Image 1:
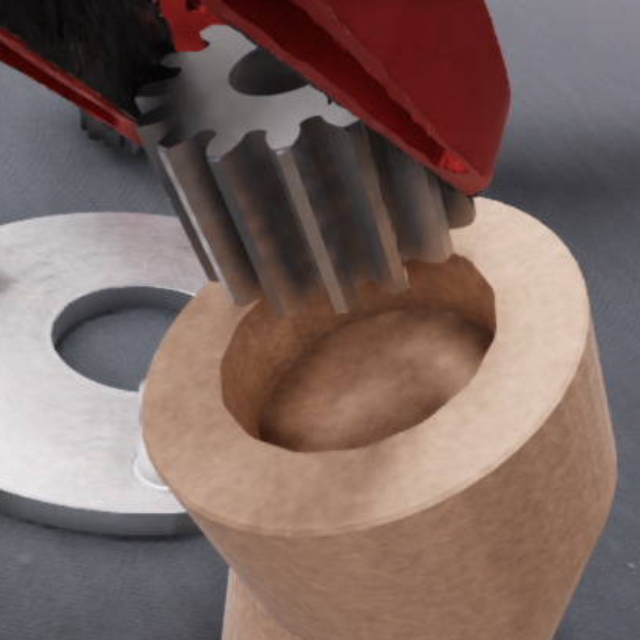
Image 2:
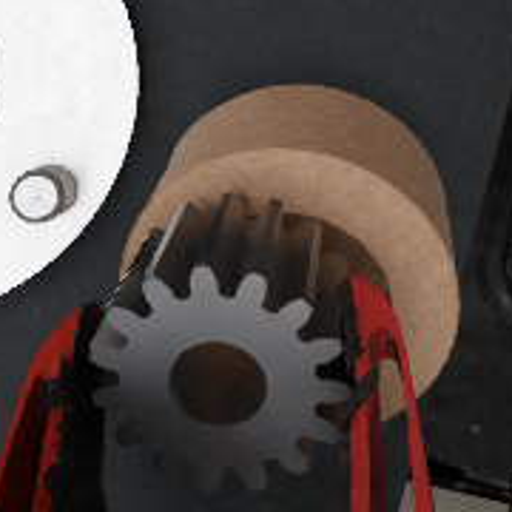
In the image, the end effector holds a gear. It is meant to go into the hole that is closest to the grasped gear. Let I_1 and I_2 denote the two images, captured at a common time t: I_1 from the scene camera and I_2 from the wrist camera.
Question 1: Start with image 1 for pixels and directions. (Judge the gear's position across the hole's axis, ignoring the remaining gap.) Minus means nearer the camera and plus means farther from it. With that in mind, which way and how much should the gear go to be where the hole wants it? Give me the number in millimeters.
-12 mm

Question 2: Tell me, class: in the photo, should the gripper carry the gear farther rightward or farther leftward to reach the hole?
It should carry it farther leftward.

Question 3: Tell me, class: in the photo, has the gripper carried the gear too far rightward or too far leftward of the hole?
It has carried it too far rightward.

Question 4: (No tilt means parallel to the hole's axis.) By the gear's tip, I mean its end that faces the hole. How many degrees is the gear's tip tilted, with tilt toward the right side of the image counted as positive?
-3.4°

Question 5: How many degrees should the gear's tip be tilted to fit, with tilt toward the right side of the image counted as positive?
3.4°
